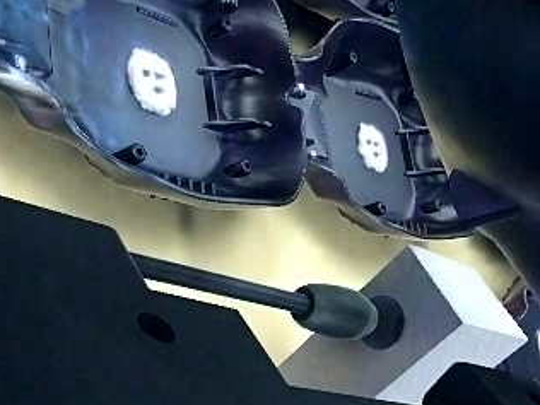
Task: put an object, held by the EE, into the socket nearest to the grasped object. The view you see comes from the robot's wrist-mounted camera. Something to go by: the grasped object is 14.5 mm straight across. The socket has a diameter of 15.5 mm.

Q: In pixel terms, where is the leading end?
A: (364, 318)
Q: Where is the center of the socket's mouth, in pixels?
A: (380, 322)
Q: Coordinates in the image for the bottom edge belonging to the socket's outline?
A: (374, 349)
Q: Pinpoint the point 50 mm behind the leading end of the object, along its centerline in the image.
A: (242, 292)
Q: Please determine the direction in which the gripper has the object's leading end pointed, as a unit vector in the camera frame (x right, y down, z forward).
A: [0.72, 0.18, 0.67]
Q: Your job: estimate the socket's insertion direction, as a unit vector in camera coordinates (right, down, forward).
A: [0.71, 0.19, 0.67]
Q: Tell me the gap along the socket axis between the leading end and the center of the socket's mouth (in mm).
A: 2.3 mm
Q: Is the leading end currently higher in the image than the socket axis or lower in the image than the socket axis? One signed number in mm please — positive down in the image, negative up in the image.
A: -0.1
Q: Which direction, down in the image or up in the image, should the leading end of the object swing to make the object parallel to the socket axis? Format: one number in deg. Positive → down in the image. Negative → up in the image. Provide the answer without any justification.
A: 1
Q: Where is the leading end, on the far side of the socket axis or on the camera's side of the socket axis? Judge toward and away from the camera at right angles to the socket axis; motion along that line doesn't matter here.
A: far side
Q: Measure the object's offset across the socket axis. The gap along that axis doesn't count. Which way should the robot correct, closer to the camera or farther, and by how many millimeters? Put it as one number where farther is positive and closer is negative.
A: -4.0 mm
